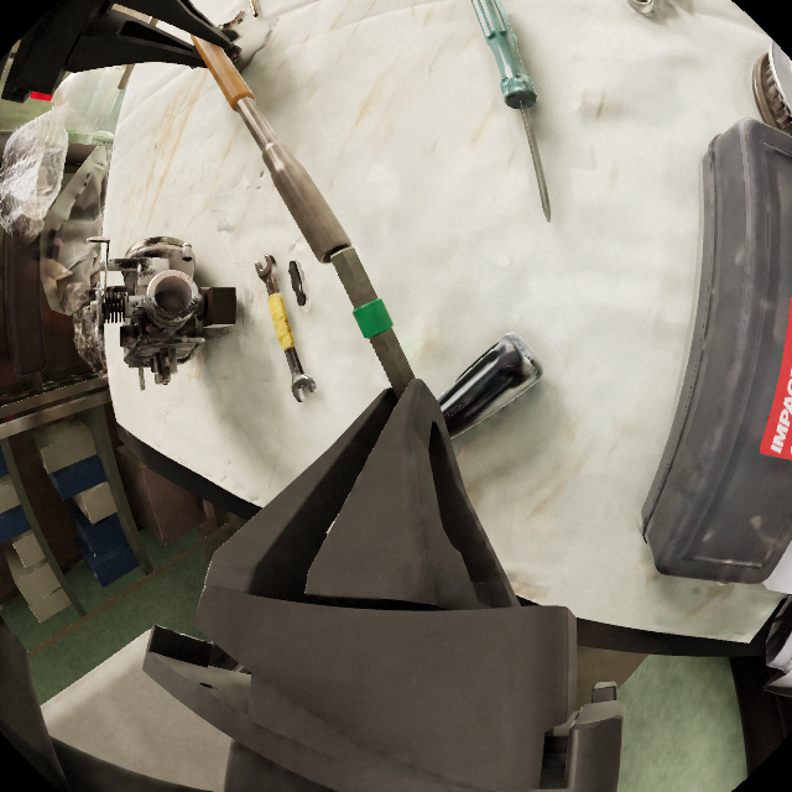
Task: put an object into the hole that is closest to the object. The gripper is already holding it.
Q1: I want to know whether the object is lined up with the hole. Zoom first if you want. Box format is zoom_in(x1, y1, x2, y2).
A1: zoom_in(290, 190, 420, 320)
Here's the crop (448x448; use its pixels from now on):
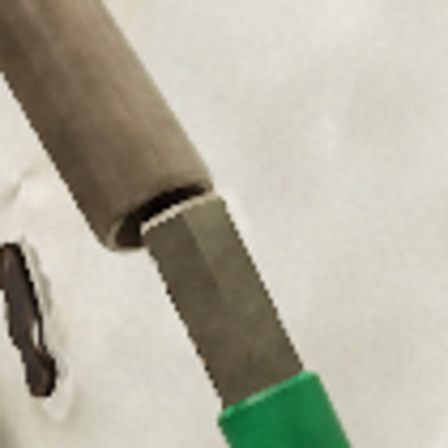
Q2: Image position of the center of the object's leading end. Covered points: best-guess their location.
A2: (177, 211)
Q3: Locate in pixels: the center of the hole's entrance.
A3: (161, 217)
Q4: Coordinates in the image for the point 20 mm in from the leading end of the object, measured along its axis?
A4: (271, 406)
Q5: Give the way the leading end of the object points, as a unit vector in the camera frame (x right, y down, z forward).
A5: [-0.42, -0.87, -0.27]
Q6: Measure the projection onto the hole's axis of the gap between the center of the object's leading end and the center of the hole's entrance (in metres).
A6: 0.0012 m
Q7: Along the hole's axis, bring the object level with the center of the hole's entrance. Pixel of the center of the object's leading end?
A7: (171, 201)
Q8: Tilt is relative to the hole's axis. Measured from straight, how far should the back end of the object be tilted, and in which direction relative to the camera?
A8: 14°, toward the camera
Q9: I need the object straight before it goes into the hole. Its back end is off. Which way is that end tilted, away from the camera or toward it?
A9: Away from the camera.
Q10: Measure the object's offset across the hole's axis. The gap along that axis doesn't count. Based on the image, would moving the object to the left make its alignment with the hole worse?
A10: No
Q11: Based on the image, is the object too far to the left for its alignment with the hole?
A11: No
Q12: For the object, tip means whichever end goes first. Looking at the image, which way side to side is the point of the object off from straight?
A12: Right
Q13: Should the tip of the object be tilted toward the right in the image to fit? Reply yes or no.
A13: no
